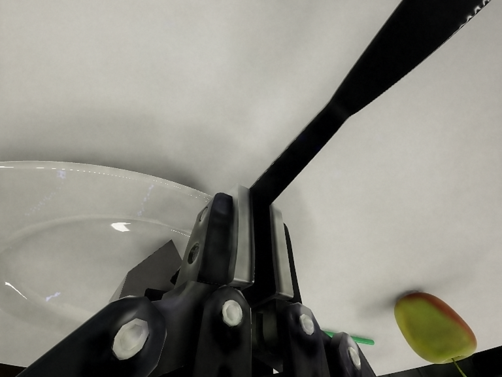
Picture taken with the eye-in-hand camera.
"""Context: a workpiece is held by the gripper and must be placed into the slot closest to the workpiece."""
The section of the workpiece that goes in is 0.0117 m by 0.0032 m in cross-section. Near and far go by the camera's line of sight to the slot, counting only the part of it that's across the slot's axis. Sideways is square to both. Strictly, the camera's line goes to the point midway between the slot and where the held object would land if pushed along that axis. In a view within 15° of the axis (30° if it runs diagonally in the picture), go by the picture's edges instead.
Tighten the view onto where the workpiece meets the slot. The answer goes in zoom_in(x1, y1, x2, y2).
zoom_in(100, 240, 210, 350)
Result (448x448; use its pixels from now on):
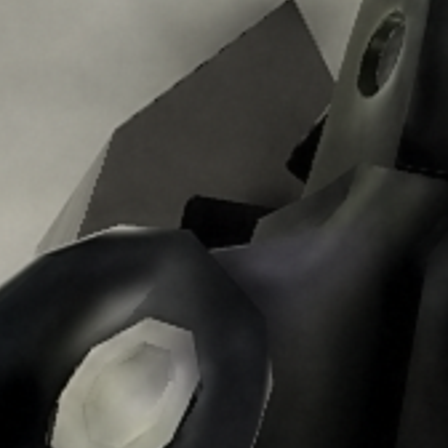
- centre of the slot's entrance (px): (246, 235)
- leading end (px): (321, 180)
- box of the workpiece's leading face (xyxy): [280, 149, 360, 211]
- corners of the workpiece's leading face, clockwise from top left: (292, 149), (360, 192), (350, 211), (280, 168)
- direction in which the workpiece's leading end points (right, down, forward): [-0.59, 0.69, 0.43]
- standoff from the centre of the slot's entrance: 4.2 mm
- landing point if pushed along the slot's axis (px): (307, 195)
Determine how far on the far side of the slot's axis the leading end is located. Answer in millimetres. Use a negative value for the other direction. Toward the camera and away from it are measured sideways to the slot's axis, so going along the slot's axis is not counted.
9.3
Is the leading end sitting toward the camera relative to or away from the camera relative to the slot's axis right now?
away
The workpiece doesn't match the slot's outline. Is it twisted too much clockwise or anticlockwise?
clockwise
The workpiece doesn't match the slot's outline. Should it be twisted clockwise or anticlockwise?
anticlockwise
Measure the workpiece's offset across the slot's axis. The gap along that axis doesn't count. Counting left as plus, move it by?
2.5 mm
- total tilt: 1°
